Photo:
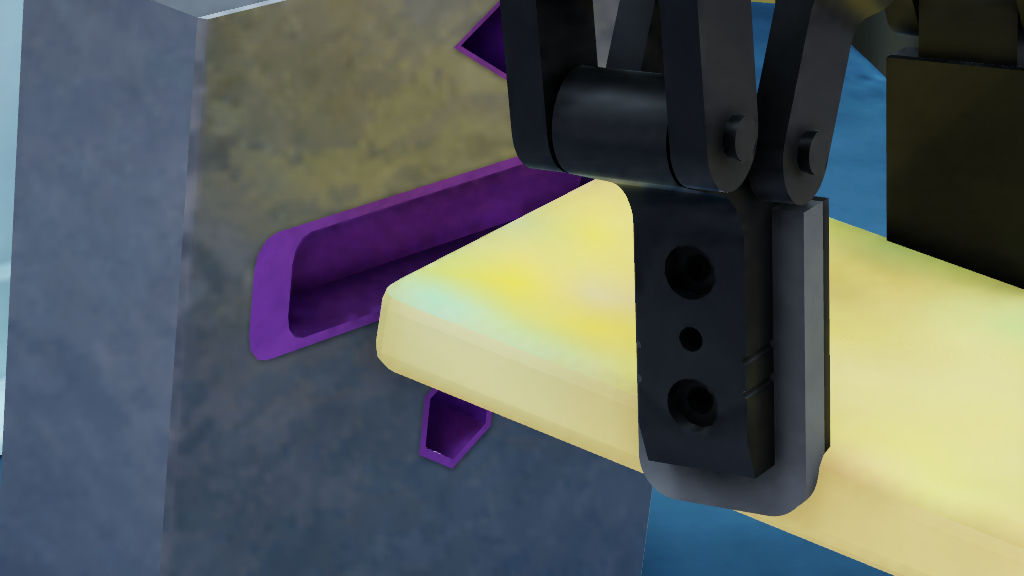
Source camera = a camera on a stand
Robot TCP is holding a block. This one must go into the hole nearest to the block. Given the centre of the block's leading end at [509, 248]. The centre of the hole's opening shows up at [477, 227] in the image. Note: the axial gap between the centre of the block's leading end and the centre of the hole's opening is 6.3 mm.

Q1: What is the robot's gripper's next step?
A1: Swing the block's rear end 9.4° toward the camera, pivoting on its leading end. Then push it straight in.
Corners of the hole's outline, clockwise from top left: [294, 236], [649, 123], [637, 219], [286, 343]
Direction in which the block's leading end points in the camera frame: [-0.84, -0.33, 0.42]
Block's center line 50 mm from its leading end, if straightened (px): [814, 371]
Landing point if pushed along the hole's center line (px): [473, 234]
